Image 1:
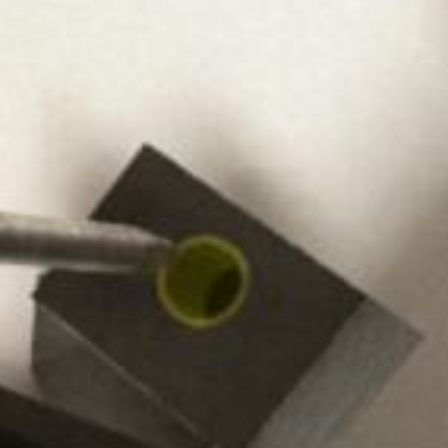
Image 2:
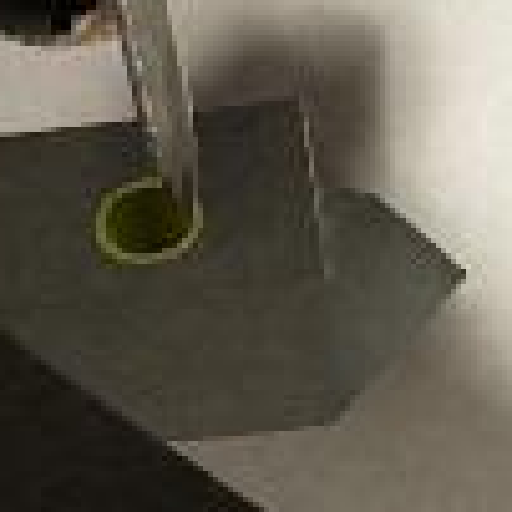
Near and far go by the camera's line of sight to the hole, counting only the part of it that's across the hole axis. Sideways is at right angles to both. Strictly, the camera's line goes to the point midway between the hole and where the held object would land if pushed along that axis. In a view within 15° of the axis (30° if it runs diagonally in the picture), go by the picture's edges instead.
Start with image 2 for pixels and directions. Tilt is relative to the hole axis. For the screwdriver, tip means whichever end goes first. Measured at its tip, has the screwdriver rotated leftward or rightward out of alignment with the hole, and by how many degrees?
Rightward, 3°

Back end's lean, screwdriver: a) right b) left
b

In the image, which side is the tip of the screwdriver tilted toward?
Right

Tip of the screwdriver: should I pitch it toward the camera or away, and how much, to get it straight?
Away, 10°

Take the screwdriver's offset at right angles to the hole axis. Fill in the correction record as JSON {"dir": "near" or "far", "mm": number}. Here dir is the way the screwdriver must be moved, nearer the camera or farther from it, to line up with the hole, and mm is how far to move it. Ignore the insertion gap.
{"dir": "far", "mm": 1}

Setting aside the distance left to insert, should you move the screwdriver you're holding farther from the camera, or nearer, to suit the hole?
Farther

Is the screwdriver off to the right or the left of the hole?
It's off to the right.

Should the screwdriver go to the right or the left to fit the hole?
It should go to the left.

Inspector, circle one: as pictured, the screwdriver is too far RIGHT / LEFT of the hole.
Right
